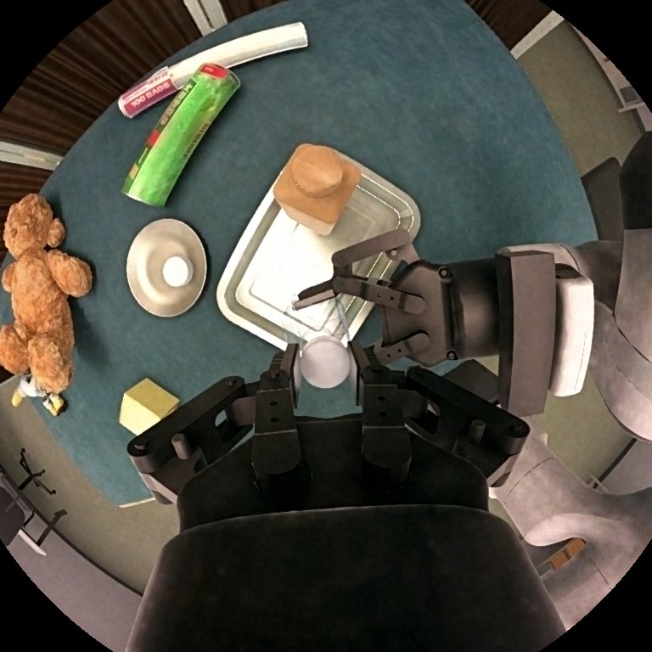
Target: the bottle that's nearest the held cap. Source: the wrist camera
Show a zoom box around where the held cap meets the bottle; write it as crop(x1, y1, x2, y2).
crop(260, 290, 380, 410)
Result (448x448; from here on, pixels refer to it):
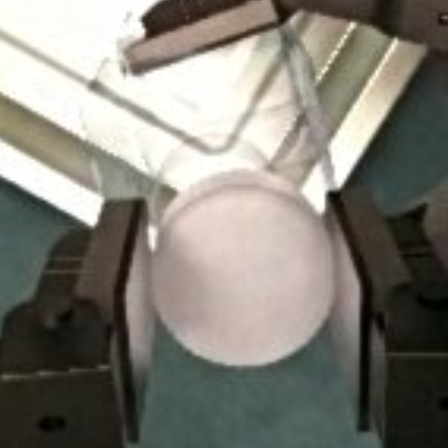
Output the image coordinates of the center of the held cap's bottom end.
(241,254)
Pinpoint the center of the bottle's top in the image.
(216,189)
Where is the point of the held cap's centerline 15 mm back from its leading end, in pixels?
(243,278)
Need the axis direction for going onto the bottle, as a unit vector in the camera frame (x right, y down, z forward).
[-0.04, -0.26, 0.97]
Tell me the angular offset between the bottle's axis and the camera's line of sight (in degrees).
18°
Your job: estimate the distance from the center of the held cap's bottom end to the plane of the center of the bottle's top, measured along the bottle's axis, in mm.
28.2 mm
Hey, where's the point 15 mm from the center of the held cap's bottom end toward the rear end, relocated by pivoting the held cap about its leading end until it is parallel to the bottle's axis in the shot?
(244,291)
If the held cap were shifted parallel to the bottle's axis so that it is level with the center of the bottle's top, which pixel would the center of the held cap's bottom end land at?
(236,200)
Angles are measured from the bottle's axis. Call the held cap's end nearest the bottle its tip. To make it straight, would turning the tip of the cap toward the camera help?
Yes
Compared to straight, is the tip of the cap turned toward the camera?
No
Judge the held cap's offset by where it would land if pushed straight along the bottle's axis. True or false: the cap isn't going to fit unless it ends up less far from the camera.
True
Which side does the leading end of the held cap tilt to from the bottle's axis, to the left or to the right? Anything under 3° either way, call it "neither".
neither
